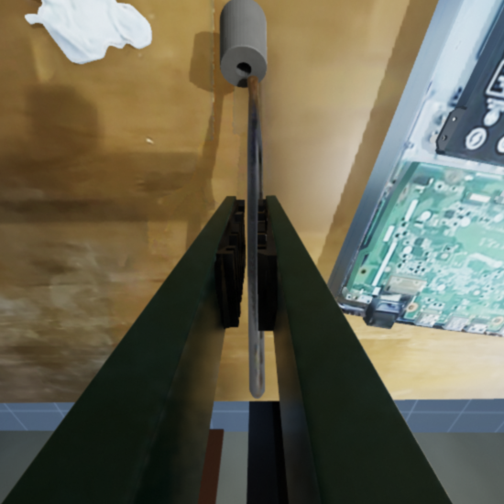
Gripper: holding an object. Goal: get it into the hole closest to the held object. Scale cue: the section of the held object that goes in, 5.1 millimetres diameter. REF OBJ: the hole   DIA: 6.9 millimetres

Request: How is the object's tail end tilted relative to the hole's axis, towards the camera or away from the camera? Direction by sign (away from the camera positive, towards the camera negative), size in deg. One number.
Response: 1
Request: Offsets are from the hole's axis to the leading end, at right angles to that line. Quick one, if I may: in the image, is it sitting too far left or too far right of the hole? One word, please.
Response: right
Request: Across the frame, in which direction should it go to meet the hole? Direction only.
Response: left
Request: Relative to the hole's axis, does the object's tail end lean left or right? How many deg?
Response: 0°
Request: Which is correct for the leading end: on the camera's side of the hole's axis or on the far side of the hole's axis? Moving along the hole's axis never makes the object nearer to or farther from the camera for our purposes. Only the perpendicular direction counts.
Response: far side
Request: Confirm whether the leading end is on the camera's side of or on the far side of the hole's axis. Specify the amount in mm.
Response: far side, 2.2 mm
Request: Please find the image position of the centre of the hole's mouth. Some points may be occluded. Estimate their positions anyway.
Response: (243, 69)
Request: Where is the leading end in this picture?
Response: (252, 80)
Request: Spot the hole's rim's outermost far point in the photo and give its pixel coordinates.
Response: (243, 76)
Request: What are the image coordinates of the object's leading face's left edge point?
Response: (247, 80)
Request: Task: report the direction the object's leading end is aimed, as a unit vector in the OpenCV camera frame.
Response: [-0.01, -1.00, 0.01]
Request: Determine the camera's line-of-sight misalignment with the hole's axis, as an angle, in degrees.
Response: 48°
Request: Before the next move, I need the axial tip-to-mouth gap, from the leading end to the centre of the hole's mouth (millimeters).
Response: 2.8 mm
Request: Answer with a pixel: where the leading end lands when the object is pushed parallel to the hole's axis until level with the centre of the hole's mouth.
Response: (252, 74)
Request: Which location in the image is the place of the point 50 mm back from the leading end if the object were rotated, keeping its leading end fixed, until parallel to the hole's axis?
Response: (254, 189)
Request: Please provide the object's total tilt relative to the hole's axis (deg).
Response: 1°
